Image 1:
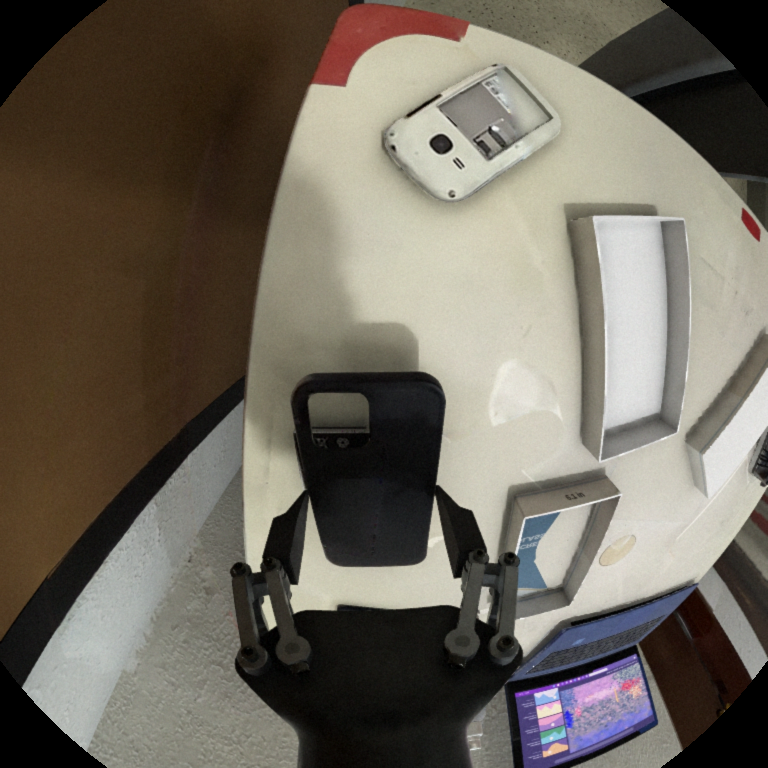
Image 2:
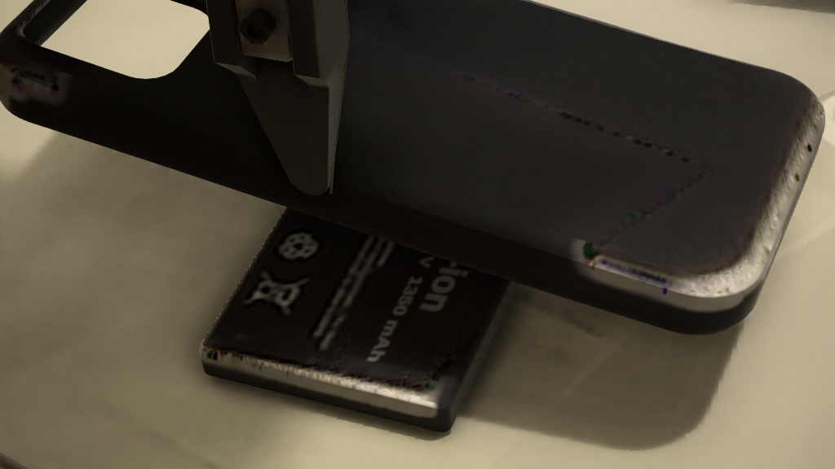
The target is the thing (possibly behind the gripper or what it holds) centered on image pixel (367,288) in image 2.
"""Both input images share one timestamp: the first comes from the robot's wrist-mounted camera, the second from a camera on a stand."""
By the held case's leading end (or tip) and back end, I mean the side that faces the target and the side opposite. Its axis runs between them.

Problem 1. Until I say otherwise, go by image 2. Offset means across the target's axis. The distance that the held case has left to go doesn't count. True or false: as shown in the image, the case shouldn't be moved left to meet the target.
False

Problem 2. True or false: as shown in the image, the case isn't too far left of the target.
True

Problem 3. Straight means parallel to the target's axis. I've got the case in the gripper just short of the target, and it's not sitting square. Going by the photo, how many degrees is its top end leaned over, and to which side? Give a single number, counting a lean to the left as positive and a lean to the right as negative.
-9°

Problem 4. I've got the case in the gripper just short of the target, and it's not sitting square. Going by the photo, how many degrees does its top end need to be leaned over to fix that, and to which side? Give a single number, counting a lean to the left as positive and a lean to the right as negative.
9°

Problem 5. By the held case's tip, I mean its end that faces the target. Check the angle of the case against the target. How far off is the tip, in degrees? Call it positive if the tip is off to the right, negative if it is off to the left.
-9°

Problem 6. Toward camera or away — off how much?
24.3 mm away from the camera.

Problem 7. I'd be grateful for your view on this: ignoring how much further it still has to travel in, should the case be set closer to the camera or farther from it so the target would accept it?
closer
